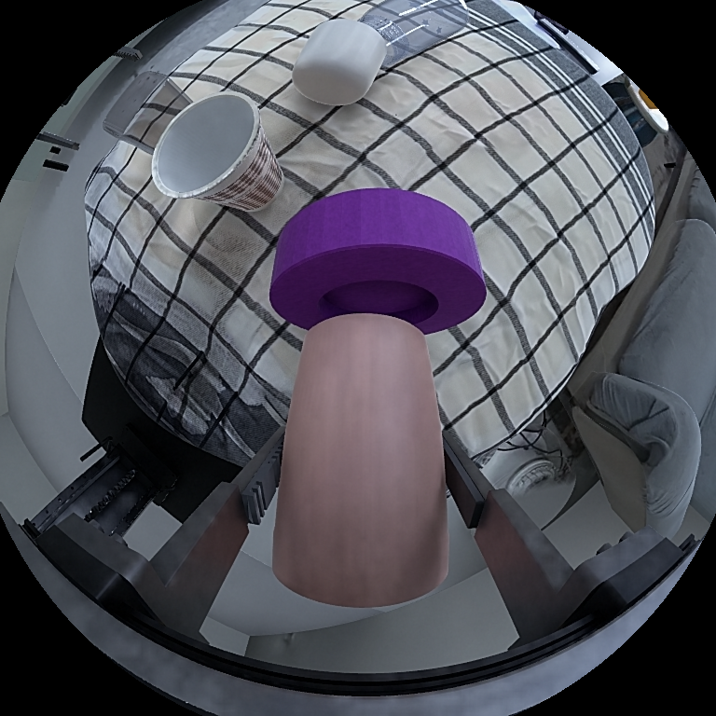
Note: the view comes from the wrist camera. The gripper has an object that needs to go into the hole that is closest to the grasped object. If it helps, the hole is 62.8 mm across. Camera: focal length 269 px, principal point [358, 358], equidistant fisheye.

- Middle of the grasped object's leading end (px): [365, 342]
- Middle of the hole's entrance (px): [378, 309]
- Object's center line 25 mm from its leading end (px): [364, 392]
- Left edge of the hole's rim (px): [318, 311]
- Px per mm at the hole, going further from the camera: 0.8
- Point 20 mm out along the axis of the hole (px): [379, 346]
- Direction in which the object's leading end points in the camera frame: [0.02, -0.93, 0.36]
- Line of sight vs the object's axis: 65 deg
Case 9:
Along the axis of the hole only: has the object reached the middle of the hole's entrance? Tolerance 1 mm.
No
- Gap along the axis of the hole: 19 mm
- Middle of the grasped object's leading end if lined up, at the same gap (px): [378, 344]
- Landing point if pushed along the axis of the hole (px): [365, 306]
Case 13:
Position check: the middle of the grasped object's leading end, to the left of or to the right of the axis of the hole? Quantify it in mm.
7 mm left
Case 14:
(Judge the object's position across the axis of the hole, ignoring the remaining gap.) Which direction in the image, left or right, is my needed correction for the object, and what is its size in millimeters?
Right, 7 mm
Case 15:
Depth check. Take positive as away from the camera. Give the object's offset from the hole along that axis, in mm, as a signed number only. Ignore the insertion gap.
-4
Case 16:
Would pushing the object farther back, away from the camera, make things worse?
No
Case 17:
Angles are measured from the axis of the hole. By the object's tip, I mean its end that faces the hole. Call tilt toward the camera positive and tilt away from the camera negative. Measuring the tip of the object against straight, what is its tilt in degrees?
-8°
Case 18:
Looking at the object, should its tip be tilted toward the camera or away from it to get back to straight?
toward
